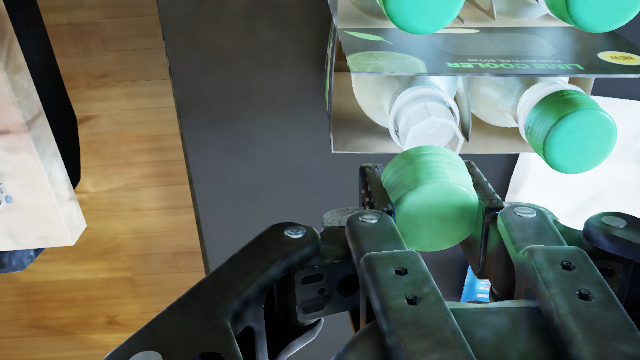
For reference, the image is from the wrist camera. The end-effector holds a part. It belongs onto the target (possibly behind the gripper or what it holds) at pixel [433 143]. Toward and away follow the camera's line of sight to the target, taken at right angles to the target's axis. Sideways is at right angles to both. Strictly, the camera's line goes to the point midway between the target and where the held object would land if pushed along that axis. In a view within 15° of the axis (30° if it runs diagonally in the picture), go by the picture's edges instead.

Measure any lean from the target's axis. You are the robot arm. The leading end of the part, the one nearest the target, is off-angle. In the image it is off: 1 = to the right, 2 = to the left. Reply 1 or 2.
1
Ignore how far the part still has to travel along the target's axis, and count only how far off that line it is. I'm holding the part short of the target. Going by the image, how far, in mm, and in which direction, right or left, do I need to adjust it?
7.3 mm, right
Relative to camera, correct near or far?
Far
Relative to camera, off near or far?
Near
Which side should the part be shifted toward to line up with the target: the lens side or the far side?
the far side
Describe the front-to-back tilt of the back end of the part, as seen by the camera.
Leaning away from the camera
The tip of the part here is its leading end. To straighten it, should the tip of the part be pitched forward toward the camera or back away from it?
The tip should be pitched back away from the camera.
